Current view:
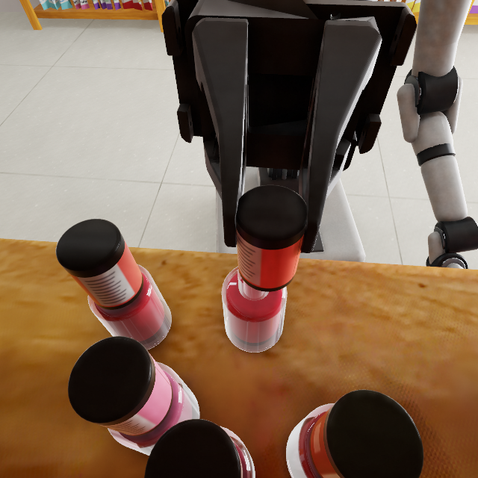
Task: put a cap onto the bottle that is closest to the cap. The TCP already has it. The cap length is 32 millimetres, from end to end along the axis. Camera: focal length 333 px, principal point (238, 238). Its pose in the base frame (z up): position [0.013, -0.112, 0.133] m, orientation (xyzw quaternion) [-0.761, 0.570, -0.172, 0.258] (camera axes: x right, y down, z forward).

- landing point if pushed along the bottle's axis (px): (266, 272)
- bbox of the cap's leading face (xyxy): [238, 242, 296, 291]
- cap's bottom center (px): (267, 265)
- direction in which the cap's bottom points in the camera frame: [0.02, 0.60, 0.80]

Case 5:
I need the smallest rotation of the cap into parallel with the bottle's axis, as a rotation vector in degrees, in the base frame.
[0, -1, 0]

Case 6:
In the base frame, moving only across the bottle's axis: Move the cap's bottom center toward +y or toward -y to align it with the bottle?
+y
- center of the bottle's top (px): (254, 272)

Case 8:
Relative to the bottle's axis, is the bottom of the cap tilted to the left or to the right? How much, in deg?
0 deg

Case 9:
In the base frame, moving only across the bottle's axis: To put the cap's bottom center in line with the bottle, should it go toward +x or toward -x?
-x
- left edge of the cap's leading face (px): (238, 264)
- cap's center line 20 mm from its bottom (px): (269, 233)
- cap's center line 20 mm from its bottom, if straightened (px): (269, 233)

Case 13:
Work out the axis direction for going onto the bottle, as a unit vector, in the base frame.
[0.00, 0.00, -1.00]
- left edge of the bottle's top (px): (237, 271)
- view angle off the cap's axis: 32 deg
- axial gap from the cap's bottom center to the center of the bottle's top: 5.1 mm
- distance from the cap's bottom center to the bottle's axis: 4.7 mm
